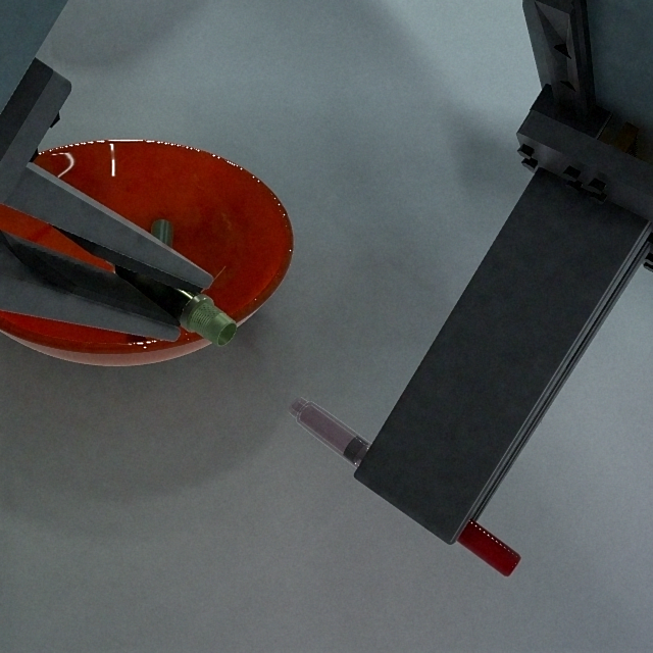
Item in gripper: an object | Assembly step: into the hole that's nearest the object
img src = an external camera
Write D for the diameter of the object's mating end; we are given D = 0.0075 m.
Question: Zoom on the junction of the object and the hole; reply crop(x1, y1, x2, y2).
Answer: crop(140, 280, 380, 520)
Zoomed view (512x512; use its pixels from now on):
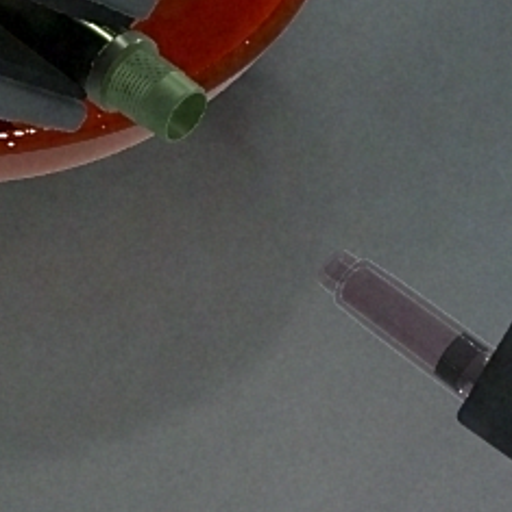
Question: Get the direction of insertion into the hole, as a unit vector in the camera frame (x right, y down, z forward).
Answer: [-0.77, -0.51, 0.38]
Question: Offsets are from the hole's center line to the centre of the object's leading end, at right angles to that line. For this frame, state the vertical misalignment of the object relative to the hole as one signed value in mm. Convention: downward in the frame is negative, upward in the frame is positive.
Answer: -4.9 mm
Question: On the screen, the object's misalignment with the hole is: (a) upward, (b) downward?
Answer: (b) downward
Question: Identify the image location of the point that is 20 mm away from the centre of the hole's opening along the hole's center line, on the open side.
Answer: (301, 198)
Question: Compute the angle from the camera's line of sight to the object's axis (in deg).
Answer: 70°
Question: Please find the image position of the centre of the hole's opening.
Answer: (186, 116)
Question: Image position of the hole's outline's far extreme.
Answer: (196, 124)
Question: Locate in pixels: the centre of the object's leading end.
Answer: (331, 266)
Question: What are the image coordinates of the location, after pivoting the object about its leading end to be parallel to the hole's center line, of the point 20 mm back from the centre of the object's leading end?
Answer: (452, 353)
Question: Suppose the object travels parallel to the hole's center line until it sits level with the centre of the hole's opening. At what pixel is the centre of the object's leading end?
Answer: (187, 162)
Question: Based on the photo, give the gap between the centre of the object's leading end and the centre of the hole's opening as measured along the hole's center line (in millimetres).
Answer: 25.3 mm
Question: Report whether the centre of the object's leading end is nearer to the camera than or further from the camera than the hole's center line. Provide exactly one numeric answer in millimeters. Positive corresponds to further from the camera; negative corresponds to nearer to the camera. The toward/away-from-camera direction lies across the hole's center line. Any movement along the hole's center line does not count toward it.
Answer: 8.2
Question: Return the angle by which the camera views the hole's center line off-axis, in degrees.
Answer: 62°
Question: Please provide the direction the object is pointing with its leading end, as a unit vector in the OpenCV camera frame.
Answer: [-0.77, -0.52, 0.37]
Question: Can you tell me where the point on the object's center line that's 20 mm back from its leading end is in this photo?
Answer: (452, 355)
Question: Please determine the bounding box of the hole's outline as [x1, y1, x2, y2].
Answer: [166, 92, 205, 140]
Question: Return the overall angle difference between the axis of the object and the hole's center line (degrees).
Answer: 1°
